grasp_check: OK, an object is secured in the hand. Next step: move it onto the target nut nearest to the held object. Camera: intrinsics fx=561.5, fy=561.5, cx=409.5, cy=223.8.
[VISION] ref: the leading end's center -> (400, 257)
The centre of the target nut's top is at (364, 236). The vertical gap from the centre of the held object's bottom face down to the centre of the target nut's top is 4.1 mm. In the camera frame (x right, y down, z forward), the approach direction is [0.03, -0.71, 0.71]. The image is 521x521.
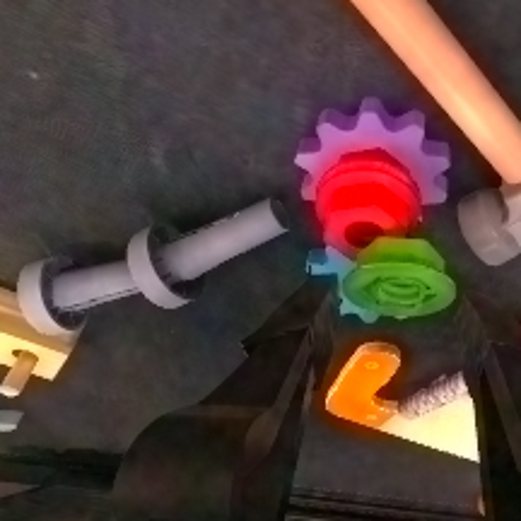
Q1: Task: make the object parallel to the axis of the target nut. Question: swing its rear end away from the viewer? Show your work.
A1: If it were straight, the object would be seen about 49° from end-on
It's seen about 60° from end-on
Its rear end leans 60 - 49 = 11° away from the viewer, so its leading end points toward the viewer
Answer: no

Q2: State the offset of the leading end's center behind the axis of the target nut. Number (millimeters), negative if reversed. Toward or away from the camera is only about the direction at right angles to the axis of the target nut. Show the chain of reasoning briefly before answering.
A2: Leading end at (400, 257), target nut at (364, 236)
Gap along the axis ≈ 4.1 mm
Pushed straight on, it lands at (401, 248)
Its miss has a component of 8.5 px away from the viewer
Scale that way ≈ 2.16 px/mm
Offset = 8.5 / 2.16 = 3.9 mm
Answer: 3.9

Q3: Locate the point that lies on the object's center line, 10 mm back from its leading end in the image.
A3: (399, 286)

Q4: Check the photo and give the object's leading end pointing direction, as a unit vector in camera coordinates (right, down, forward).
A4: [0.04, -0.83, 0.55]

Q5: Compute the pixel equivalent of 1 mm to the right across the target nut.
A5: 3.2

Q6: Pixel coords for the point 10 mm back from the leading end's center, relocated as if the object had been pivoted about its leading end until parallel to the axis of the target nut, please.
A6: (399, 282)
